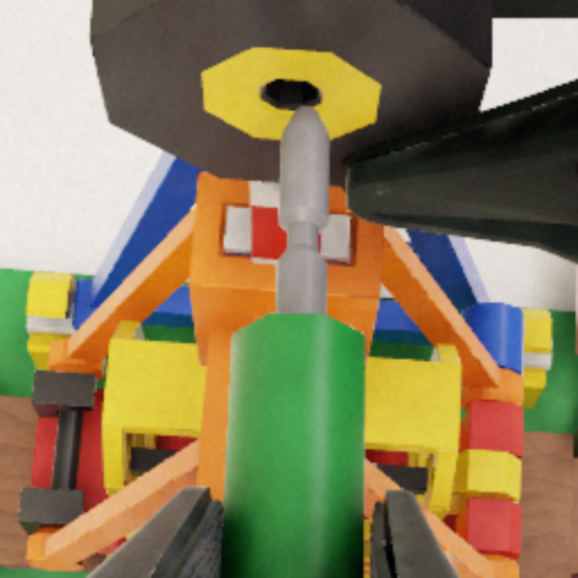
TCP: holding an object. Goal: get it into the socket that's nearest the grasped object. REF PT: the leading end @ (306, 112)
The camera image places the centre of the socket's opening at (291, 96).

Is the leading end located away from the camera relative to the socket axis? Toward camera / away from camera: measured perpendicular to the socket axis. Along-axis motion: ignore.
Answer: No

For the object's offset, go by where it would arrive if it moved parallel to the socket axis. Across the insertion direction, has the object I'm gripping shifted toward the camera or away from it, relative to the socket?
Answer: It has shifted toward the camera.

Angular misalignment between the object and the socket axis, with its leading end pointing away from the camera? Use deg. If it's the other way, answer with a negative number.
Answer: 10

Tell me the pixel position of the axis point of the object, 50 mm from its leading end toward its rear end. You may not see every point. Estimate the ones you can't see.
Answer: (296, 478)

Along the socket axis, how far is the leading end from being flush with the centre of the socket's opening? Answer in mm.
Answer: 3 mm

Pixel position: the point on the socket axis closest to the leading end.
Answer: (290, 120)

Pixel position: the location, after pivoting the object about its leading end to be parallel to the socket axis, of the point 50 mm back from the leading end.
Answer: (289, 504)

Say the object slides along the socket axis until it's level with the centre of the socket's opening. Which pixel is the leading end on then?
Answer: (307, 88)

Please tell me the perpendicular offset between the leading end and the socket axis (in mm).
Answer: 3 mm
